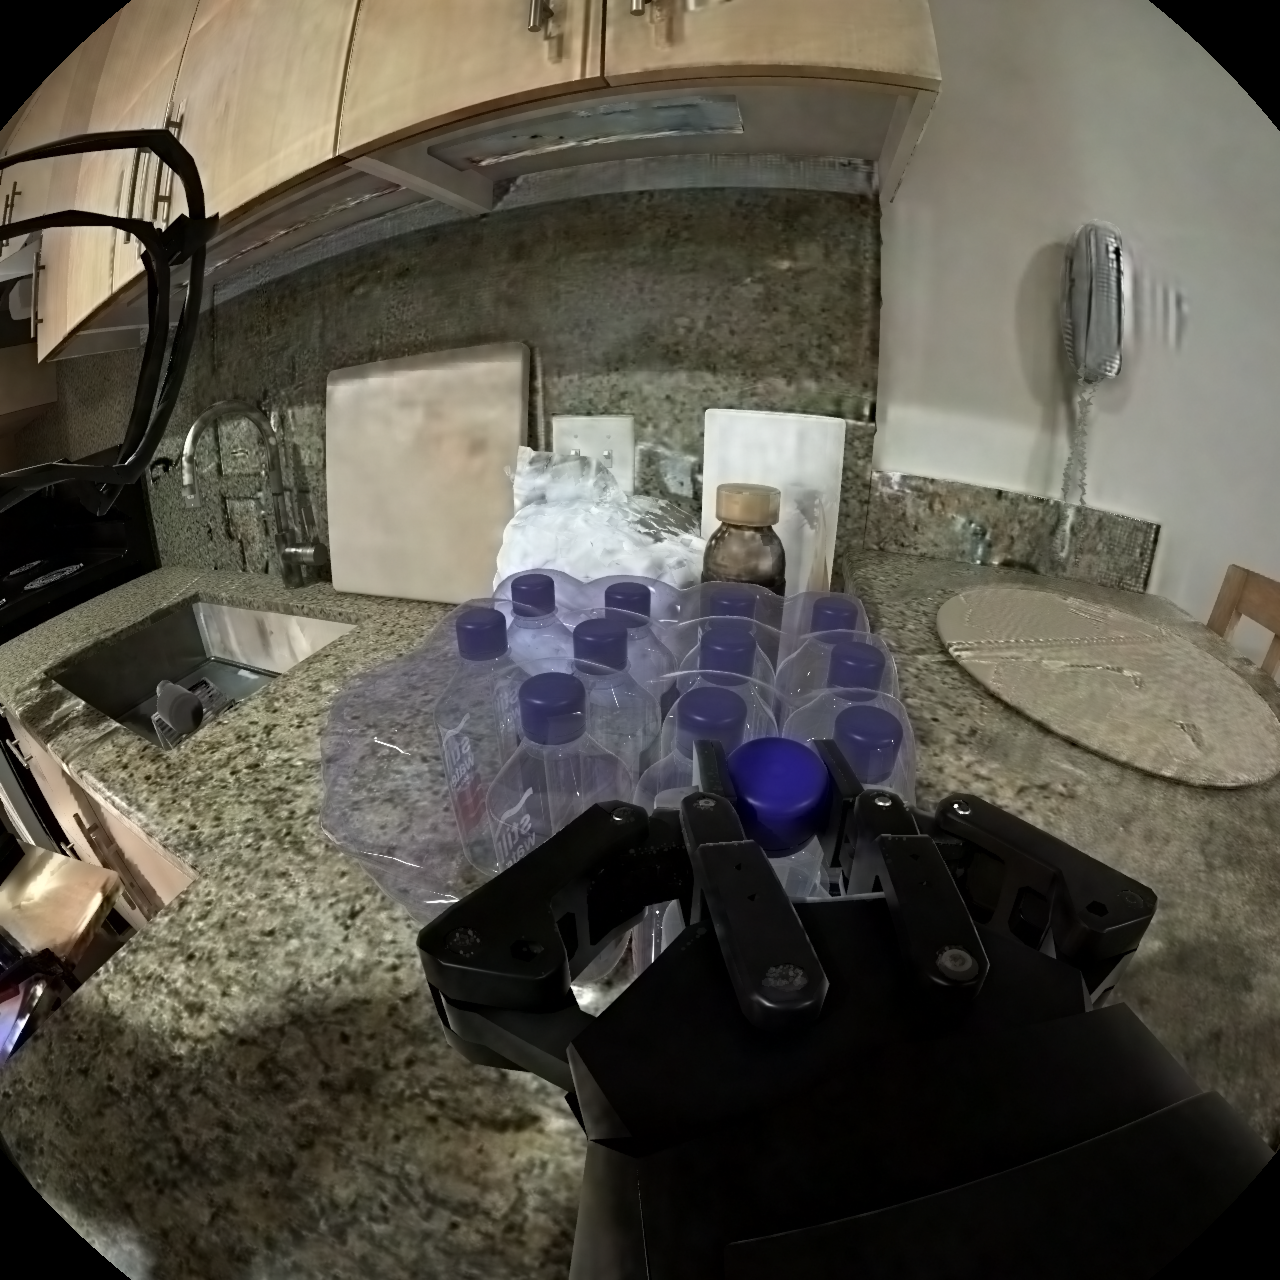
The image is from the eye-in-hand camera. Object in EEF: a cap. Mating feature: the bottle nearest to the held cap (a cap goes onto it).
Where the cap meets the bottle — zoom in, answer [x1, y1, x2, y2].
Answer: [680, 720, 890, 930]
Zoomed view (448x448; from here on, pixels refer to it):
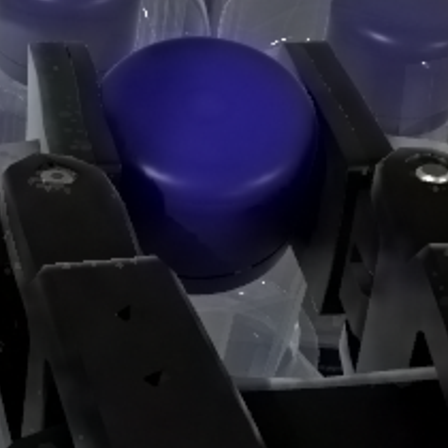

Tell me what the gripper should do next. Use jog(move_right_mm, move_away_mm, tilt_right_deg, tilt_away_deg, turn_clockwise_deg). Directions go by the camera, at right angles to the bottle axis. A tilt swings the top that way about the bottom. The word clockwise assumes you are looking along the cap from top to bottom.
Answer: jog(6.7, -1.6, 0, 9, 0)

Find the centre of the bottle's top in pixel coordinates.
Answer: (230, 249)

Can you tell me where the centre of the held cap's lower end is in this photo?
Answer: (189, 208)

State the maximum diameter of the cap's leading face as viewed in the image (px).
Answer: 215 px

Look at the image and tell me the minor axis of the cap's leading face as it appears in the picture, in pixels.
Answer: 166 px

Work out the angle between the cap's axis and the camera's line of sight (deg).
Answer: 39°

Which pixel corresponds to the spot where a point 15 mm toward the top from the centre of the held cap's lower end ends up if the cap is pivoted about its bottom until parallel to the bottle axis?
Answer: (205, 121)

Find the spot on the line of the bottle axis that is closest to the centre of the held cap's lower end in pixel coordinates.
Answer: (236, 225)

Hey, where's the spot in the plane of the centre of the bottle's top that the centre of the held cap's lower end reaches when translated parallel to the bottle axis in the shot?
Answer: (184, 233)
